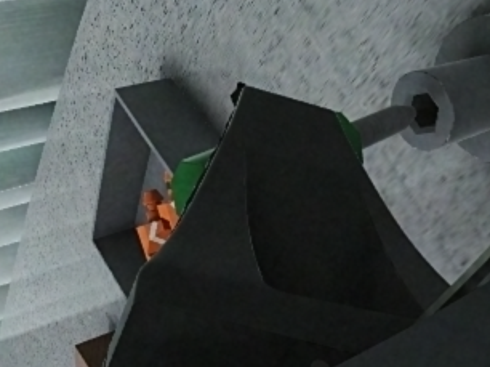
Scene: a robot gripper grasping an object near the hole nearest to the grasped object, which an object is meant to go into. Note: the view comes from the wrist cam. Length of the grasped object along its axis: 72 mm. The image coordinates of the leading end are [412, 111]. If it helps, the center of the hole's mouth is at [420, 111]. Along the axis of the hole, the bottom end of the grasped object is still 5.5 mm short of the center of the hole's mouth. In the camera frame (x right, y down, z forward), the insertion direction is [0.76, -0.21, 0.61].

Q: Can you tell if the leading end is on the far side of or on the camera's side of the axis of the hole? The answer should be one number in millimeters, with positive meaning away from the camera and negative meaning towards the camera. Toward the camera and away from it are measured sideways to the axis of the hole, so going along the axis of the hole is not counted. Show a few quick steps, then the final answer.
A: Leading end at [412, 111], hole at [420, 111]
Gap along the axis ≈ 5.5 mm
Pushed straight in, it lands at [425, 107]
Its miss has a component of 5.4 px towards the camera
Scale that way ≈ 2.82 px/mm
Offset = 5.4 / 2.82 = 1.9 mm
Answer: -1.9
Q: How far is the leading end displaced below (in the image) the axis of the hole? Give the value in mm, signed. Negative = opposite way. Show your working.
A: Leading end at [412, 111], hole at [420, 111]
Gap along the axis ≈ 5.5 mm
Pushed straight in, it lands at [425, 107]
Its miss has a component of 2.0 px up in the image
Scale that way ≈ 3.77 px/mm
Offset = 2.0 / 3.77 = 0.5 mm
Answer: -0.5
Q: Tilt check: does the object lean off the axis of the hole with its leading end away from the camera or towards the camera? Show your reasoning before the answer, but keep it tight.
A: If it were straight, the object would be seen about 42° from end-on
It's seen about 36° from end-on
Its back end leans 42 - 36 = 6° towards the camera, so its leading end points away from the camera
Answer: Away
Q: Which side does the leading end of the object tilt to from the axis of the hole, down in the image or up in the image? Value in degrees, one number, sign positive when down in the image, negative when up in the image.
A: -4
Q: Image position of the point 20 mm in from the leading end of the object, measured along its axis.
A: [366, 131]
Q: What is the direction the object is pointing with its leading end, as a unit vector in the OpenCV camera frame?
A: [0.68, -0.26, 0.69]
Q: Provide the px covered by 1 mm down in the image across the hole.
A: 3.8
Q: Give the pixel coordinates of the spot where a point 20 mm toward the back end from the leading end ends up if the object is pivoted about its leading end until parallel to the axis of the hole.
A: [358, 127]
